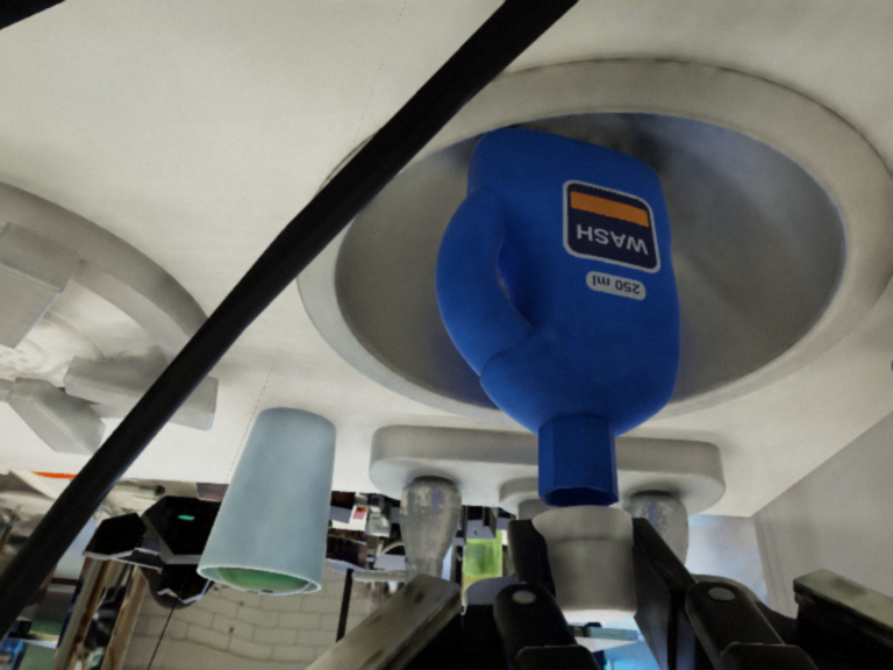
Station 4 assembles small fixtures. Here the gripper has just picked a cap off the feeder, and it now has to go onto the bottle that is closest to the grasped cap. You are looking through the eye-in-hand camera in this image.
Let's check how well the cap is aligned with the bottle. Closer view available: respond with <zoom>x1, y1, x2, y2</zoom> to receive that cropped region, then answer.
<zoom>490, 450, 710, 670</zoom>
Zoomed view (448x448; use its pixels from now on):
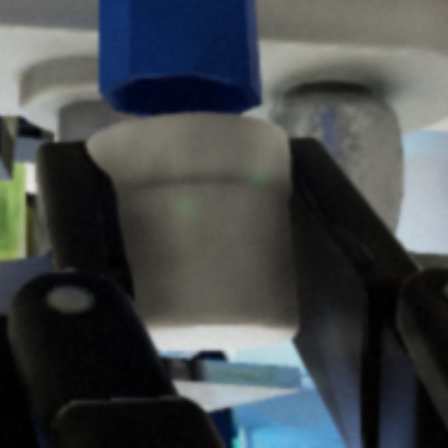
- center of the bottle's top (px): (180, 98)
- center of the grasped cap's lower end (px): (184, 142)
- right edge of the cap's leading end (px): (287, 136)
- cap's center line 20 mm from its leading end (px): (204, 311)
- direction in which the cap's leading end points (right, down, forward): [0.00, -0.84, 0.54]
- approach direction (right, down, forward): [0.08, -0.84, 0.54]
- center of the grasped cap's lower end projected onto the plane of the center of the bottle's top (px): (183, 113)
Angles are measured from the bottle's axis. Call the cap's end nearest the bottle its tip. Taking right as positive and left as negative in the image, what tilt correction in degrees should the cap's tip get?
4°
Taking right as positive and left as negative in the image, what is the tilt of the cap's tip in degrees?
-4°
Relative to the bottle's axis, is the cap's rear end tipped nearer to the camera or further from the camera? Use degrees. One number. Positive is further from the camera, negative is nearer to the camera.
1
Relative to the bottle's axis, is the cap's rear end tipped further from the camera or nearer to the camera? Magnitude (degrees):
further, 1 degree
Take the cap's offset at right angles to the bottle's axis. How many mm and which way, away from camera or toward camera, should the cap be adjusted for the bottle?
5.9 mm toward the camera.
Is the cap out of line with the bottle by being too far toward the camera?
No
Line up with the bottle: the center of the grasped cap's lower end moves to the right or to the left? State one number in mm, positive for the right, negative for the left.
-0.3
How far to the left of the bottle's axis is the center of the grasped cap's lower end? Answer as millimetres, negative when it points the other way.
-0.3
